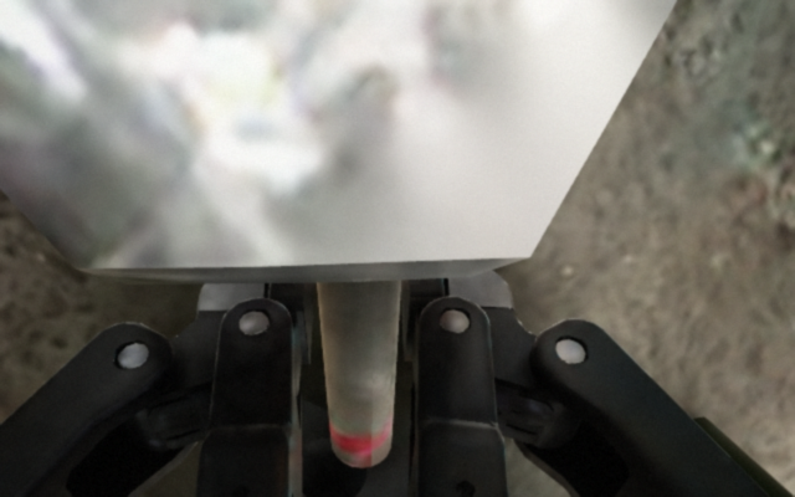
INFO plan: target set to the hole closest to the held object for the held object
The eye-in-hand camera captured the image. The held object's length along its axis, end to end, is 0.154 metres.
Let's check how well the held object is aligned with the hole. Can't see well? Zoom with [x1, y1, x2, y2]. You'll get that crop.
[270, 187, 580, 497]
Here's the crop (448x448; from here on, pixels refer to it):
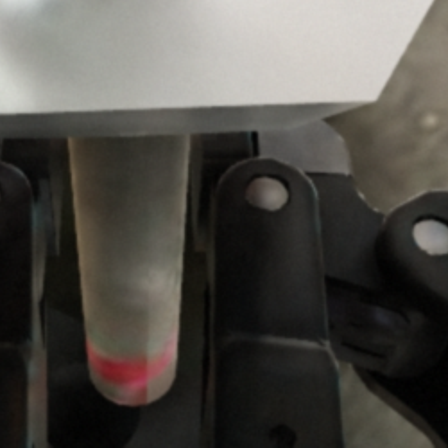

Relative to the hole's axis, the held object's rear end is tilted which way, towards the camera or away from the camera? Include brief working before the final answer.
If it were straight, the held object would be seen about 32° from end-on
It's seen about 31° from end-on
Its rear end leans 32 - 31 = 1° towards the camera, so its leading end points away from the camera
So: Towards

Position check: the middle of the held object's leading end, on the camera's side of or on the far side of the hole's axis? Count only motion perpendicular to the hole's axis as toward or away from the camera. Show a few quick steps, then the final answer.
Leading end at [132, 366], hole at [87, 408]
Gap along the axis ≈ 1.0 mm
Pushed straight in, it lands at [132, 369]
Its miss has a component of 45.0 px away from the camera
Scale that way ≈ 4.21 px/mm
Offset = 45.0 / 4.21 = 10.7 mm
So: Far side

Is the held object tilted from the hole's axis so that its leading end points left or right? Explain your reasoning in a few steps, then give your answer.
Leading end at [132, 366]
50 mm back along its center line: [127, 220]
If it were straight, that would be at [157, 217]
The difference has a component of 29.1 px left
At about 5.44 px/mm, that's 29.1 / 5.44 = 5.3 mm
Its rear end leans asin(5.3 / 50) = 6° that way, so its leading end points right
So: Right
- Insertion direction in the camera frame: [-0.13, 0.75, 0.65]
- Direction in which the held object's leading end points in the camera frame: [-0.02, 0.74, 0.68]
